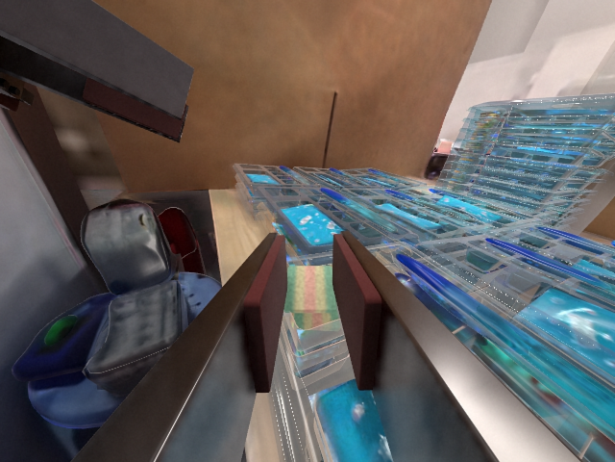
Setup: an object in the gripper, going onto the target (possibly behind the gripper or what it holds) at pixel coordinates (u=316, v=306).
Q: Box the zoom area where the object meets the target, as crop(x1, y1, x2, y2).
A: crop(230, 250, 370, 390)
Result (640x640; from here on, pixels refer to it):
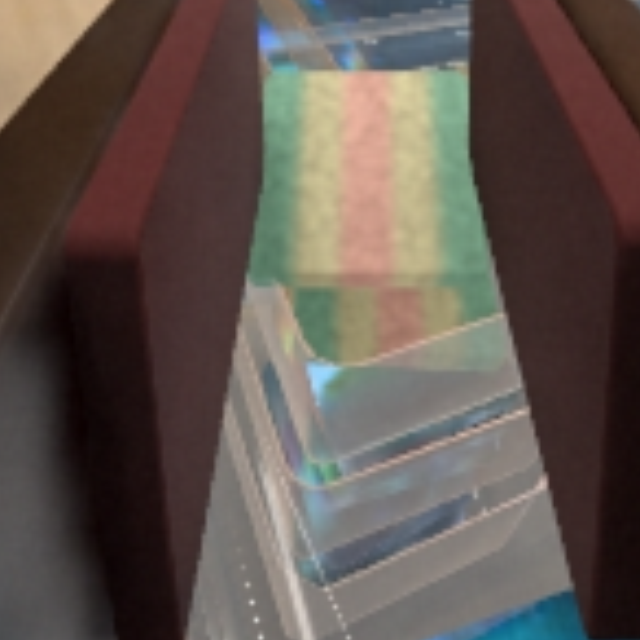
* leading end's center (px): (366,177)
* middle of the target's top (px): (394,257)
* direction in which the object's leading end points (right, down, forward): [0.01, 0.76, 0.65]
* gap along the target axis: 14.1 mm
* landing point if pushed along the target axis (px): (351,279)
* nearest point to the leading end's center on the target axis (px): (413,157)
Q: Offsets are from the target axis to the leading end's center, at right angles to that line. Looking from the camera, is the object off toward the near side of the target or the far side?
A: Near side
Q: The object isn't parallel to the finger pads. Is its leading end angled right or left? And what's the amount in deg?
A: Can't tell exactly from this view: somewhere between 15° left and 19° right. A closer look or another angle would help.
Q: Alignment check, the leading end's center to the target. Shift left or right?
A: right
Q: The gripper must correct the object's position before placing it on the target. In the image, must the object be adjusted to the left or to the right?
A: To the right
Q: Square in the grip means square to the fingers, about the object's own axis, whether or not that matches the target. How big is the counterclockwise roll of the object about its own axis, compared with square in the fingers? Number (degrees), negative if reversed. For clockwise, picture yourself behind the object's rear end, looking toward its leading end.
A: -1
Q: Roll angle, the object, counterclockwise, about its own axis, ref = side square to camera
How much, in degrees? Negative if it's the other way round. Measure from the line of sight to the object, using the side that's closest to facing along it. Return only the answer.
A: 0
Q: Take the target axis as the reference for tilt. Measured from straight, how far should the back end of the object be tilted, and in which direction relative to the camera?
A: 14°, away from the camera
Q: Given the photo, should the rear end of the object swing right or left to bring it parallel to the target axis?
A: right
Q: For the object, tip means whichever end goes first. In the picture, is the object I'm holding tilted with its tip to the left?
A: No
